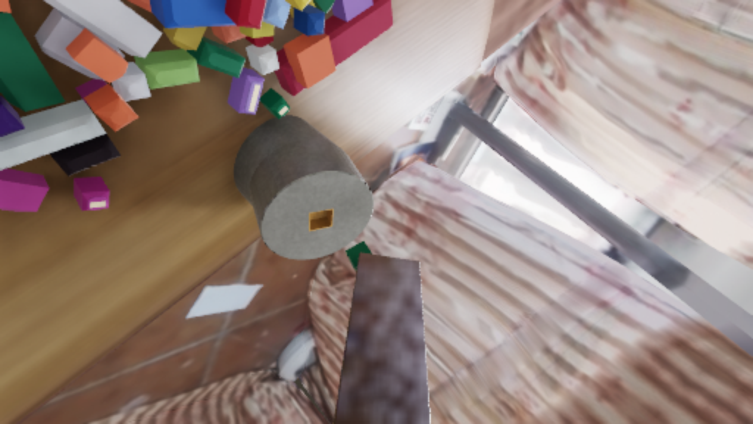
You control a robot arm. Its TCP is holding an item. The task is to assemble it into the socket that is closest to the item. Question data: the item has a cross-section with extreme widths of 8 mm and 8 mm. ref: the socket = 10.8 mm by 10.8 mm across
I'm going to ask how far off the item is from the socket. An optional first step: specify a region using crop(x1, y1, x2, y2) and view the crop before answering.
crop(280, 150, 430, 300)
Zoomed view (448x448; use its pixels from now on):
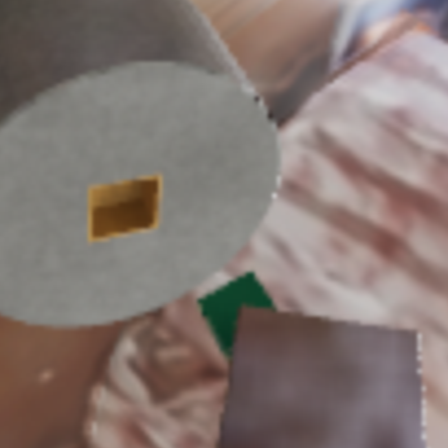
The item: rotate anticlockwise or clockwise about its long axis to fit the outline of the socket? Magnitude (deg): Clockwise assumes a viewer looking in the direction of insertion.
Unclear from this view: probably between 23° clockwise and 7° anticlockwise. I'd look again from closer, or from another side.
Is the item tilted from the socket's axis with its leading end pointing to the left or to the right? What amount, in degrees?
Hard to tell from this view: probably between 28° left and 0°. A closer look or another angle would help.
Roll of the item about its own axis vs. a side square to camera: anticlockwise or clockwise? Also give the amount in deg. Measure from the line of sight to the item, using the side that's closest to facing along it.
Hard to tell from this view: probably between 12° clockwise and 18° anticlockwise. A closer look or another angle would help.
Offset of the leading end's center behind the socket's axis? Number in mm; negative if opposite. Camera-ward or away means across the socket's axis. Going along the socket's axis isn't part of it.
-10.8
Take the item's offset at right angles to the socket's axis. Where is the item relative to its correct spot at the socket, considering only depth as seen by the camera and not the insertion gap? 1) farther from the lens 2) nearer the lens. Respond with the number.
2
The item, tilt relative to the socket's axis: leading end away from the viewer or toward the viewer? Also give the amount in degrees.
Unclear from this view: somewhere between 24° toward and 4° away. I'd look again from closer, or from another side.
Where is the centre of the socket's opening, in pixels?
(124, 208)
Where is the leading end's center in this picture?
(231, 302)
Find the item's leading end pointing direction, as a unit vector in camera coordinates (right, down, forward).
[-0.47, -0.61, 0.64]
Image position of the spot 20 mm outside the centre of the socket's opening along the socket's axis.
(167, 299)
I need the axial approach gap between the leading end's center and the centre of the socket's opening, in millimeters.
33.4
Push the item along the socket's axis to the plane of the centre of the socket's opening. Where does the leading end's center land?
(147, 142)
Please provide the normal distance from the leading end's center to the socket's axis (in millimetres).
13.2
